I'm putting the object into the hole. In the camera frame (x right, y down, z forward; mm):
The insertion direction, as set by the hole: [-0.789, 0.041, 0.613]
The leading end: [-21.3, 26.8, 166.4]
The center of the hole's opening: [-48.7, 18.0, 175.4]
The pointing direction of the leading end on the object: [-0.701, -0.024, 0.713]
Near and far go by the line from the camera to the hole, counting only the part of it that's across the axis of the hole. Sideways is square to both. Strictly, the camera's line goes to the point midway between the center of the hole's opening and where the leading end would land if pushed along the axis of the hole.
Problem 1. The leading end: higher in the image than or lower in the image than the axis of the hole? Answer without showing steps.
lower
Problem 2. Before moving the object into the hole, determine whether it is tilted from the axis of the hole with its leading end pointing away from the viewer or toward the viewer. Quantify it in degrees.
7° away
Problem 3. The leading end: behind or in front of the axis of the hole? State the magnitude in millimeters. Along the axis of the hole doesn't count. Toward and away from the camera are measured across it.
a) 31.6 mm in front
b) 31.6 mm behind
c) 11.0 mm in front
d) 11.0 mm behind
d
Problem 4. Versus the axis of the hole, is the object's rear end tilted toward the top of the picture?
no
